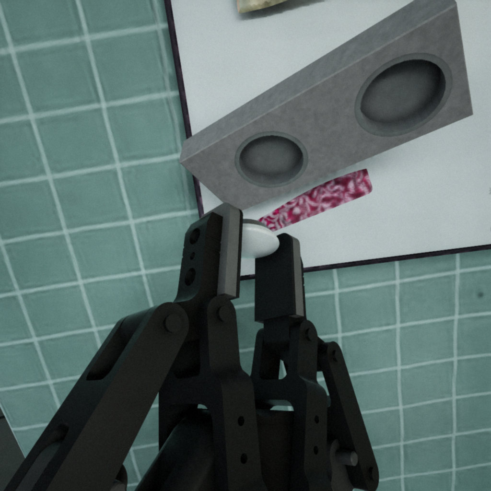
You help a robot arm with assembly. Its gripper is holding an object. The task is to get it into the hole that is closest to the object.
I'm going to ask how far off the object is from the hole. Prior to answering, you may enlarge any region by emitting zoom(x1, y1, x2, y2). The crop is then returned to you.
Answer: zoom(170, 100, 360, 290)
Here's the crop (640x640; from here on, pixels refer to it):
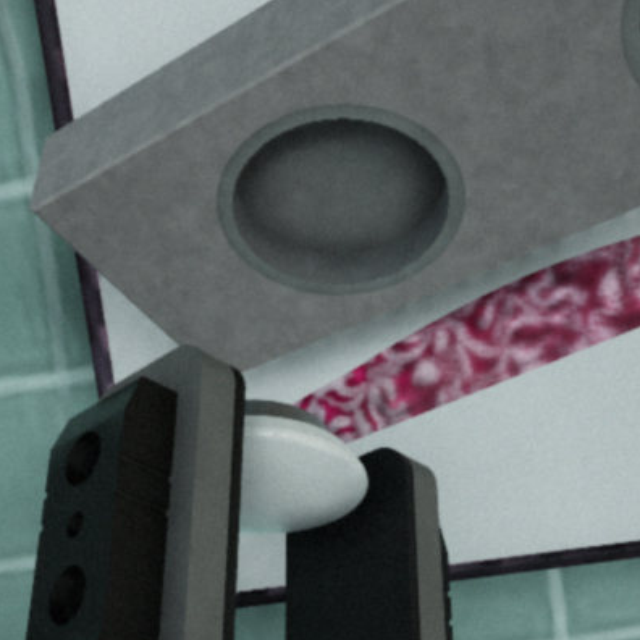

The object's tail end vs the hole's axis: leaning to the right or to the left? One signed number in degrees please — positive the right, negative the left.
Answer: 1.3

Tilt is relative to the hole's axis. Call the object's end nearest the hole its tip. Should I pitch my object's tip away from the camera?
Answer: Yes.

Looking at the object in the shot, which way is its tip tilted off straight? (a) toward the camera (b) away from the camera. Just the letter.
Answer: a

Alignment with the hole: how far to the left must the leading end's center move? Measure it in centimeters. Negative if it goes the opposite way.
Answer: -1.05

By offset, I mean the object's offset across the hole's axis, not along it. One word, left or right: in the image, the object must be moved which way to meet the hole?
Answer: right

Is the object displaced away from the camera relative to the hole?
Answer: Yes

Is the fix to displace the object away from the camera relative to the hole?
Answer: No
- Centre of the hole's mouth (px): x=339, y=208
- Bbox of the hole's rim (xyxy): [232, 118, 448, 284]
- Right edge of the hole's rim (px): x=448, y=211
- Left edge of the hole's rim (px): x=232, y=205
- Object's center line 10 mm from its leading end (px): x=253, y=505
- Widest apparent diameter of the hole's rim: 216 px
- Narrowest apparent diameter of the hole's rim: 165 px

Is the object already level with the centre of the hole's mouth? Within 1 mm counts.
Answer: No
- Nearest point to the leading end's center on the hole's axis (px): x=338, y=390
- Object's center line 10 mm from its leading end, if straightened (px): x=251, y=499
